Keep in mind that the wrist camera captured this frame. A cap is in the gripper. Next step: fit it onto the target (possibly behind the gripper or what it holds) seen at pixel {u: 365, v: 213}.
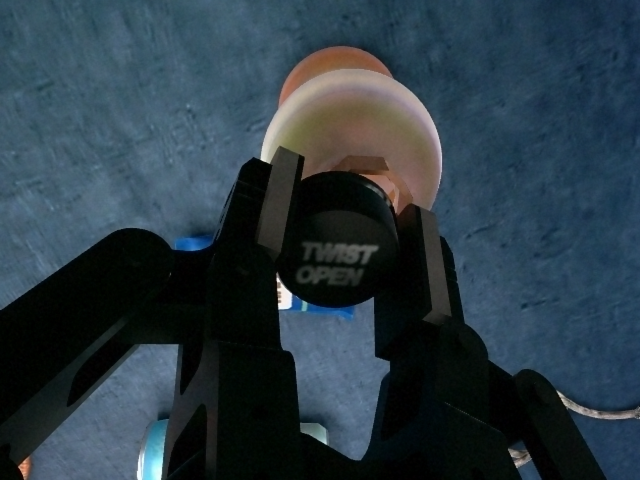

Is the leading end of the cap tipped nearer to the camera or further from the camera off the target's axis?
nearer
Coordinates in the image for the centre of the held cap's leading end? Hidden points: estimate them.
(335, 225)
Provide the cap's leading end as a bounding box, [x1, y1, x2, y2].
[274, 170, 395, 274]
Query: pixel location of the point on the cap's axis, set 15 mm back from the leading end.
(337, 258)
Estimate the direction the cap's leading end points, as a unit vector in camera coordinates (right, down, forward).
[-0.02, -0.55, 0.83]
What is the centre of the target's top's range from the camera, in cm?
14.6 cm
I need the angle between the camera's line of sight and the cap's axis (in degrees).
32 degrees
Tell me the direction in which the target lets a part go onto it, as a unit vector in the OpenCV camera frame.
[-0.02, -0.42, 0.91]
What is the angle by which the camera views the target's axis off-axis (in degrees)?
23 degrees
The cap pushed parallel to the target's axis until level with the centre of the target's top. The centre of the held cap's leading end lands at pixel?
(334, 215)
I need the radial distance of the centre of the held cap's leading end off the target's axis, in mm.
9 mm
